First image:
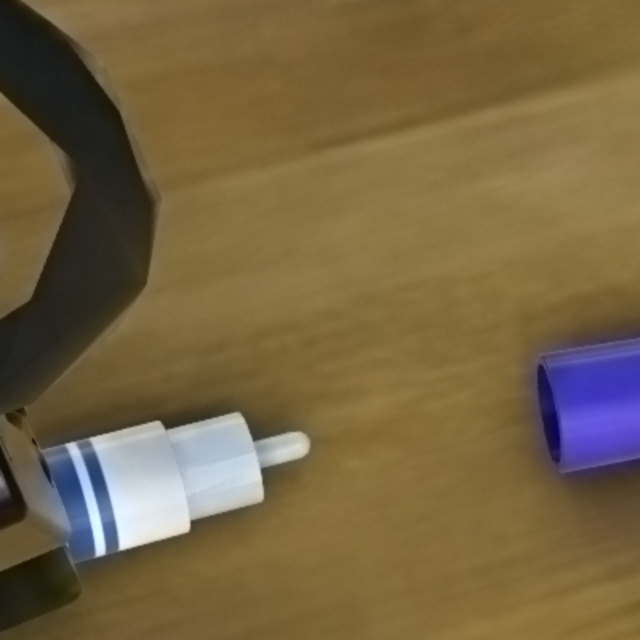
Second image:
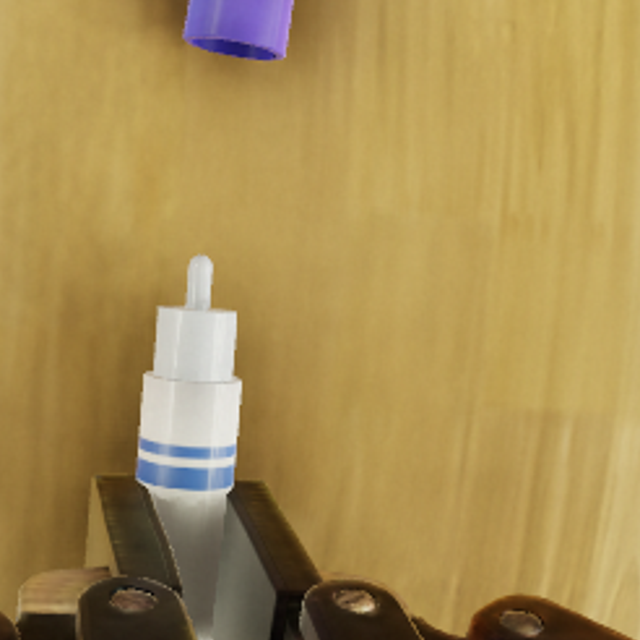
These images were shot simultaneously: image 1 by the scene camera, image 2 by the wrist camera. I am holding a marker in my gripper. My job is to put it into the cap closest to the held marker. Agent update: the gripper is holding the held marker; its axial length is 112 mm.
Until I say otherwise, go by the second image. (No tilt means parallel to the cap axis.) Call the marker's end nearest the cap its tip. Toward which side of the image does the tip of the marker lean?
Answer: Left

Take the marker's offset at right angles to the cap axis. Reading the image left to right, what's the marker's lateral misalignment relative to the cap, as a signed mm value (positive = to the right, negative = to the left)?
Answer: +1 mm

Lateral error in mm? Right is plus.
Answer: 1 mm

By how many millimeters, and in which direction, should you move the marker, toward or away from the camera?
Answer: 3 mm away from the camera

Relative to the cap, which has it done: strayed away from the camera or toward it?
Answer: toward
